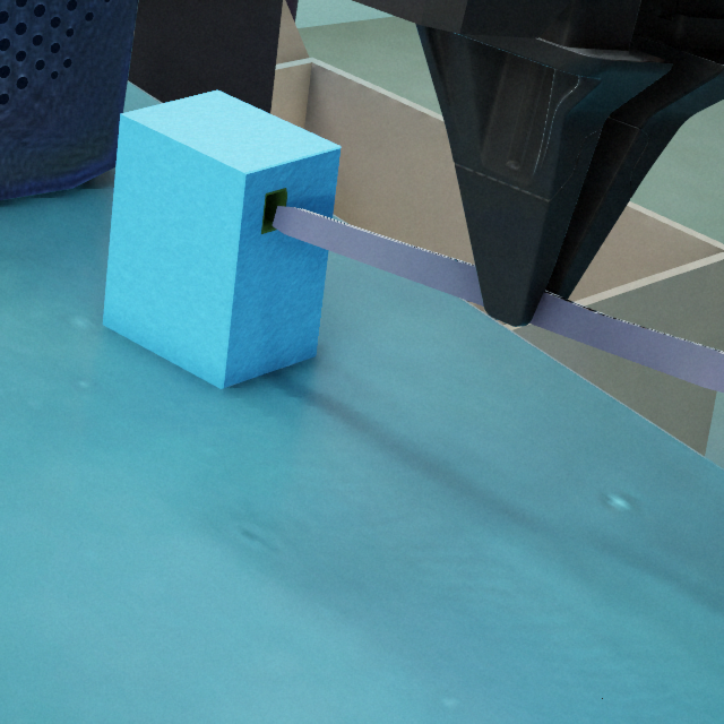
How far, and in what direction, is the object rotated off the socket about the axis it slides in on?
19 degrees clockwise
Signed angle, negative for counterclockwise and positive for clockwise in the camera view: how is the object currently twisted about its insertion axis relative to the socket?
19°
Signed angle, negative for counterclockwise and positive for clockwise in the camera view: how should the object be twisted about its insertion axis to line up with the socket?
-19°
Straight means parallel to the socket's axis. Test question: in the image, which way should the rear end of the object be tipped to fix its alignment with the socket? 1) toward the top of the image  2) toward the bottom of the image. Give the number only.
2
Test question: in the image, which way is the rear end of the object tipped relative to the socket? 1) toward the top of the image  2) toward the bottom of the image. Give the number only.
1
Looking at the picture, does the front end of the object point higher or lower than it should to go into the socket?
lower
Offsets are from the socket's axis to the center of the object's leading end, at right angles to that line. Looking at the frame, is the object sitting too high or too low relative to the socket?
Too low
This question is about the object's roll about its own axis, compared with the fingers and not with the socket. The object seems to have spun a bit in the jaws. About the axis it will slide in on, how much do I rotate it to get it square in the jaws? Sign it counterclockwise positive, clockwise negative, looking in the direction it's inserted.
8°
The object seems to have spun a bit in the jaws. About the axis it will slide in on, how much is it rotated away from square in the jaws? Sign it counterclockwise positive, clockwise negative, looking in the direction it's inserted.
-8°
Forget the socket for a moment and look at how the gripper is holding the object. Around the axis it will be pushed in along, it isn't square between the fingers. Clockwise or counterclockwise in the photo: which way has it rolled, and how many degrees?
clockwise, 8 degrees
